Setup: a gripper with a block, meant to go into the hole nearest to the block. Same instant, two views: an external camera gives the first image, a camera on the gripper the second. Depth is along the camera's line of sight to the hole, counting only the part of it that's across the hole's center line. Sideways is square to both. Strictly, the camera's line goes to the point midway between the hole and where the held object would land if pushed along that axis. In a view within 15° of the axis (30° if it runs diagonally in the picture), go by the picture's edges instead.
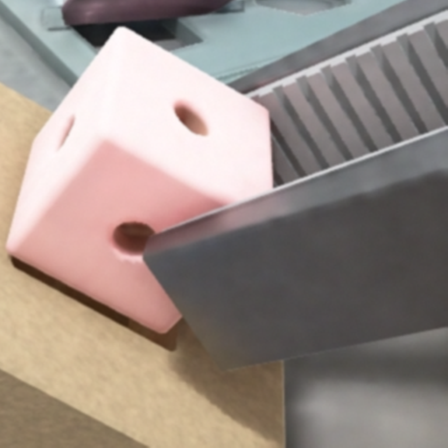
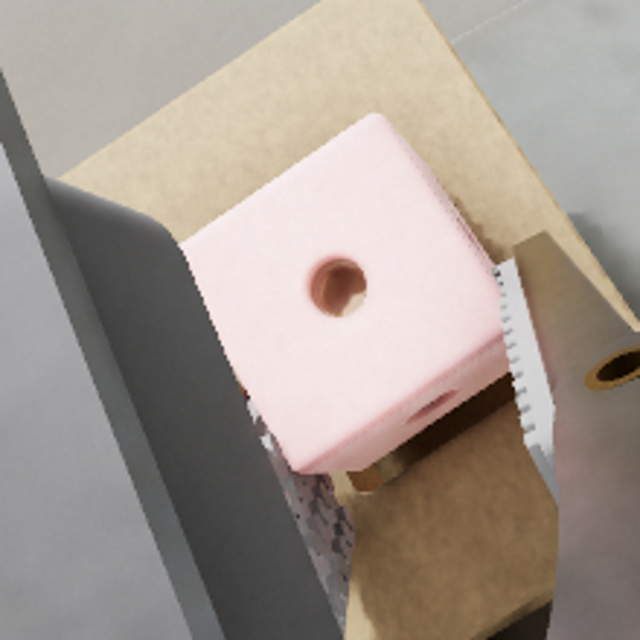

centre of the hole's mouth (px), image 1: [105, 244]
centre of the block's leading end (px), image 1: [93, 234]
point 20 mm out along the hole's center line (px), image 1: [171, 169]
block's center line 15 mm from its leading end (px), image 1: [142, 178]
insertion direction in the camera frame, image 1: [-0.46, 0.66, 0.59]
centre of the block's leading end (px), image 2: [391, 313]
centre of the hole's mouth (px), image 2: [398, 332]
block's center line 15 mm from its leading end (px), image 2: [365, 301]
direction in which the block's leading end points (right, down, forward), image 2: [0.21, 0.24, 0.95]
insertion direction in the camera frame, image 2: [0.23, 0.23, 0.95]
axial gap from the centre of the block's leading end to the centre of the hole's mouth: 0.3 mm
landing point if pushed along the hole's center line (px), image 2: [392, 313]
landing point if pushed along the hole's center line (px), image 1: [92, 235]
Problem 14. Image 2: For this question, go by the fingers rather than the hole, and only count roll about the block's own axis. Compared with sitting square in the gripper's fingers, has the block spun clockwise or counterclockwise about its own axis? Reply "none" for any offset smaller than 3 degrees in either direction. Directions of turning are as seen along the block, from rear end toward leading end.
counterclockwise
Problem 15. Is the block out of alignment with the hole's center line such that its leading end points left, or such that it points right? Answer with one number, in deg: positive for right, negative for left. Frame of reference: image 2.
-1
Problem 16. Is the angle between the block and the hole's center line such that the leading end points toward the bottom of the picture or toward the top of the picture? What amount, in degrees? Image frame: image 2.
0 degrees
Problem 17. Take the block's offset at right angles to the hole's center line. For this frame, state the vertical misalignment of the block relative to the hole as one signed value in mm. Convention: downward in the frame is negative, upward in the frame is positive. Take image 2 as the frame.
+2.5 mm
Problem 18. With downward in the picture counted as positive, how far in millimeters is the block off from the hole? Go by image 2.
-2.5 mm
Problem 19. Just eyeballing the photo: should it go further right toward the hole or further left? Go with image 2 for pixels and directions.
It should go further right.
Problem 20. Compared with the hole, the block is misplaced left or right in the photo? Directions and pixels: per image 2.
Left
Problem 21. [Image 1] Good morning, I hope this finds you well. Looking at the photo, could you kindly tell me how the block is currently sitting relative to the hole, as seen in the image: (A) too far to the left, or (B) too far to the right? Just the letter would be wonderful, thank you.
A
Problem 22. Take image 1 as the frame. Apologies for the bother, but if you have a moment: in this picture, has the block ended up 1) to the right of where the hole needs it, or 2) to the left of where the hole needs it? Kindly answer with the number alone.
2
